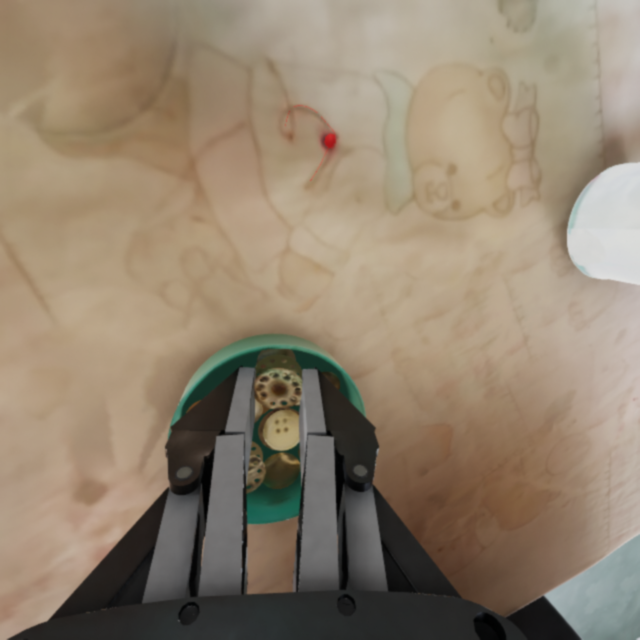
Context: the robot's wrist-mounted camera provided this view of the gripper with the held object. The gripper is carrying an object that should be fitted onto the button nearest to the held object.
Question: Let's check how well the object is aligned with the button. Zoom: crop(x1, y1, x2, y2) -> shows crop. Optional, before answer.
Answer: crop(210, 310, 310, 410)
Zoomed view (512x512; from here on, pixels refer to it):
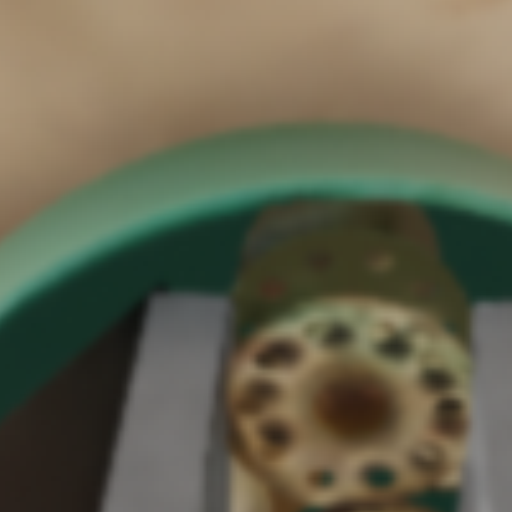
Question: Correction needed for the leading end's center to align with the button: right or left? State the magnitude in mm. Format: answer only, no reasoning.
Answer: right, 1.0 mm
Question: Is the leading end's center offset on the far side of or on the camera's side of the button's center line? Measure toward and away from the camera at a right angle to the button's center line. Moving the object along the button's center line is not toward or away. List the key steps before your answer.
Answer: Leading end at (349, 329), button at (341, 275)
Gap along the axis ≈ 7.9 mm
Pushed straight on, it lands at (336, 295)
Its miss has a component of 17.2 px away from the camera
Scale that way ≈ 10.54 px/mm
Offset = 17.2 / 10.54 = 1.6 mm
So: far side
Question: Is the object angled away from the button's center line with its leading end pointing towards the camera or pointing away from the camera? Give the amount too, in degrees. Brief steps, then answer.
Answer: Leading end at (349, 329)
10 mm back along its center line: (346, 403)
If it were straight, that would be at (366, 378)
The difference has a component of 17.8 px away from the camera
At about 11.54 px/mm, that's 17.8 / 11.54 = 1.5 mm
Its tail end leans asin(1.5 / 10) = 9° that way, so its leading end points towards the camera
So: towards, 9°
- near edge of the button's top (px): (308, 184)
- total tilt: 15°
